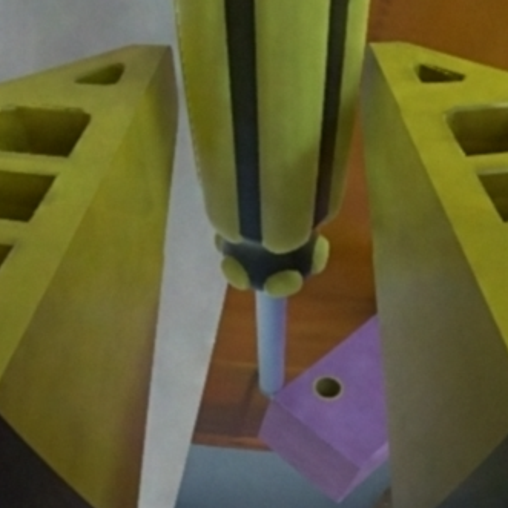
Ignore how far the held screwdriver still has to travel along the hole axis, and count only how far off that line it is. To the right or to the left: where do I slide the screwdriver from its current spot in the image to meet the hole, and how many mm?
To the right, 12.9 mm

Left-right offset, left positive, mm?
12.9 mm

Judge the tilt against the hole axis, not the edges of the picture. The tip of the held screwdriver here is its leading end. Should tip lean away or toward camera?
toward

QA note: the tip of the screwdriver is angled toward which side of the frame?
Right

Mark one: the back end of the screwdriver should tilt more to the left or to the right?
right

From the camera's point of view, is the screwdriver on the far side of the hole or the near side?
The near side

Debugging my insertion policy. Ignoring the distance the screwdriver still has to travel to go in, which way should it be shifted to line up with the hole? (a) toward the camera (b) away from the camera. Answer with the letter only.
b

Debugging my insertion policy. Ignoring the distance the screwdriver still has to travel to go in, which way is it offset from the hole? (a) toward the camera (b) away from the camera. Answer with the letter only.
a

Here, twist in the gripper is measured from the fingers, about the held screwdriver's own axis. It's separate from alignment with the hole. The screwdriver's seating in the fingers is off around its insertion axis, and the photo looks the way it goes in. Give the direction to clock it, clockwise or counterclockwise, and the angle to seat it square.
counterclockwise, 30.5°

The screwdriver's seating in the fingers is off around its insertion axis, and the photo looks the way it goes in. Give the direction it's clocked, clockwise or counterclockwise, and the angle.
clockwise, 30.5°

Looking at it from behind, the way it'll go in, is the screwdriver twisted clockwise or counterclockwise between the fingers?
clockwise
